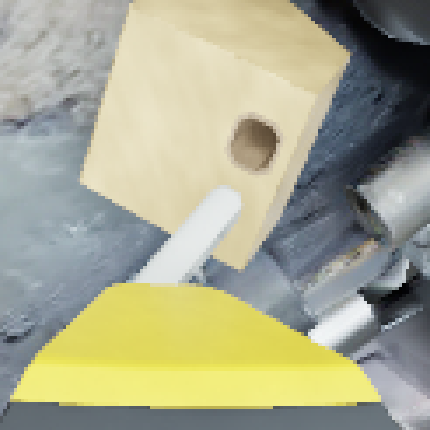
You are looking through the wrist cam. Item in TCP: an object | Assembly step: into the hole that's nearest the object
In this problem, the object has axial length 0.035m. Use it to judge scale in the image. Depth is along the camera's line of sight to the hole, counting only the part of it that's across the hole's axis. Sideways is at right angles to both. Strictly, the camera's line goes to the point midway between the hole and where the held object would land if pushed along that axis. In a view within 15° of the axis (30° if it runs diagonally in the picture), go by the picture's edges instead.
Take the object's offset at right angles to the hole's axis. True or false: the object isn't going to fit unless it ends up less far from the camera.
False
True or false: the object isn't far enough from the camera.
True
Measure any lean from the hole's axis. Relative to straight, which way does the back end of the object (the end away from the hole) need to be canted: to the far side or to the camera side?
Camera side
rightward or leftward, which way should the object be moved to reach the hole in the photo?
leftward
